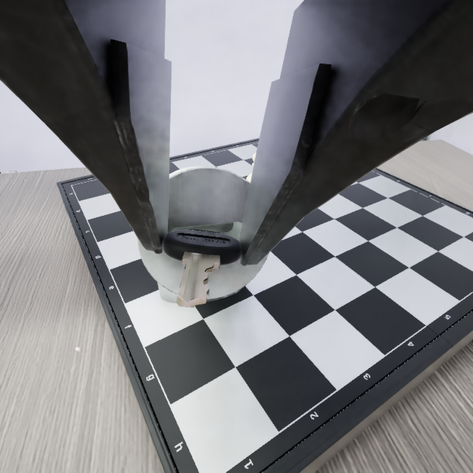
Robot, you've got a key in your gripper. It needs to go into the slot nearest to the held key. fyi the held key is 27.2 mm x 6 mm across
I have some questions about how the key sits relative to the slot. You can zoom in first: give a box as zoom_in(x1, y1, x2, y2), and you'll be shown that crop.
zoom_in(130, 140, 330, 340)
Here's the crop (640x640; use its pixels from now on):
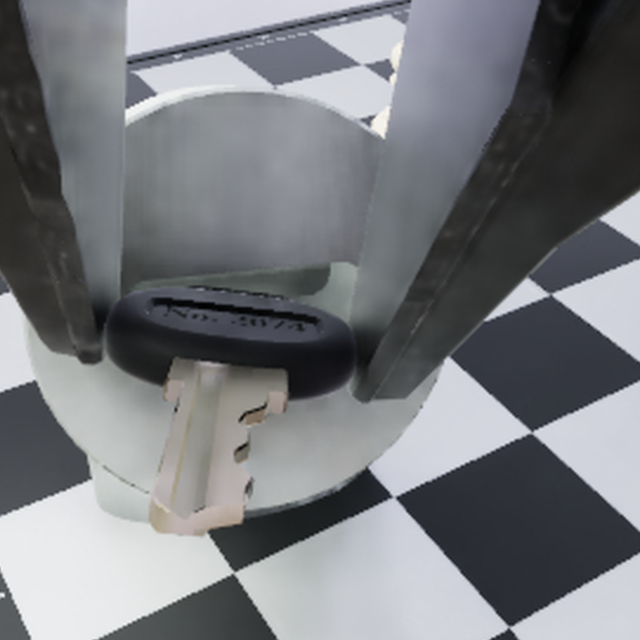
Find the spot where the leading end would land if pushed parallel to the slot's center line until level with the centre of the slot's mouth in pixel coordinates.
[235, 309]
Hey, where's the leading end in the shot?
[236, 312]
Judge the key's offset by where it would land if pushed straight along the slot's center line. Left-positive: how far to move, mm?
-2 mm
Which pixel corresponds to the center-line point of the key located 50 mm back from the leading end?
[217, 450]
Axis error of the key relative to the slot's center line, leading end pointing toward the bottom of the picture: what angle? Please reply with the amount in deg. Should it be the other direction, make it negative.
1
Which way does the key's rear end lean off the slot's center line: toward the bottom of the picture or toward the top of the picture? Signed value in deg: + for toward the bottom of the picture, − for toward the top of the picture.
-1
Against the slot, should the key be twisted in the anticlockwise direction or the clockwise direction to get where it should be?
anticlockwise
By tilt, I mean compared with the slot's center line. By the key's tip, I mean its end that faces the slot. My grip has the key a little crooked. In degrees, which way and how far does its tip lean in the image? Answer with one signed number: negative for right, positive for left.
-7°
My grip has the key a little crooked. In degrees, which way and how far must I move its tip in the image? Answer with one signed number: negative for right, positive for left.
7°
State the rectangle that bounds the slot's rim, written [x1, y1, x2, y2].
[120, 261, 370, 357]
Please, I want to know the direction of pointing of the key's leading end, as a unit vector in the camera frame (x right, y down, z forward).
[-0.07, -0.20, 0.98]
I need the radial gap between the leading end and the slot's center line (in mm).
2 mm
